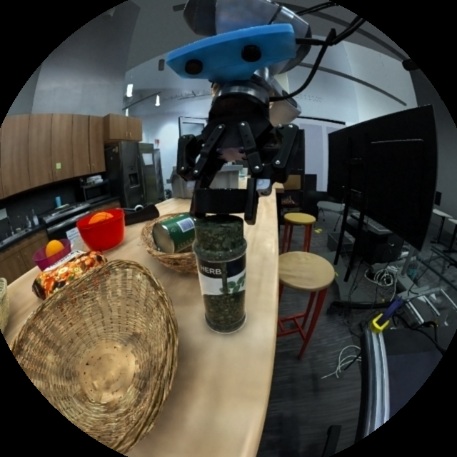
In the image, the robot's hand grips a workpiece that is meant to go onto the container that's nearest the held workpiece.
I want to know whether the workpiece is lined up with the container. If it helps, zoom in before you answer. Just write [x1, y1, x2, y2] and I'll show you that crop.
[160, 150, 270, 260]
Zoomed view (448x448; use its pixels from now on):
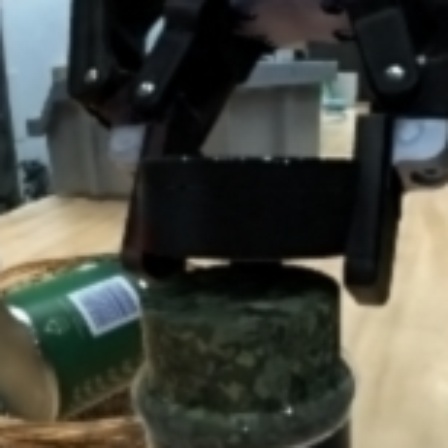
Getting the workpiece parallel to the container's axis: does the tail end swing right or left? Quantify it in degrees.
3° left
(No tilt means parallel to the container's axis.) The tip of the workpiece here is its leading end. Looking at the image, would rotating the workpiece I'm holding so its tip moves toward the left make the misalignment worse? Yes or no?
Yes
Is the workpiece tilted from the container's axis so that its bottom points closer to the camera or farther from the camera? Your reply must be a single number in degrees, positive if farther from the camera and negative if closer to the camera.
-8
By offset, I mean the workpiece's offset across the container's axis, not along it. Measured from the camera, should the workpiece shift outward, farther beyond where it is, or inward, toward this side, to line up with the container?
Inward
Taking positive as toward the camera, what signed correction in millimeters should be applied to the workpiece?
+14.1 mm
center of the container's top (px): [239, 290]
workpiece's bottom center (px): [252, 246]
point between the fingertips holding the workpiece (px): [247, 297]
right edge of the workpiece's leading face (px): [363, 247]
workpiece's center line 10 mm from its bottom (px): [252, 201]
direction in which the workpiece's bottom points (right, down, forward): [-0.01, 0.98, 0.22]
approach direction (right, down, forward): [0.04, 0.93, 0.36]
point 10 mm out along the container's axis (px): [236, 242]
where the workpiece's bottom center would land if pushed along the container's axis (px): [253, 269]
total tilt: 9°
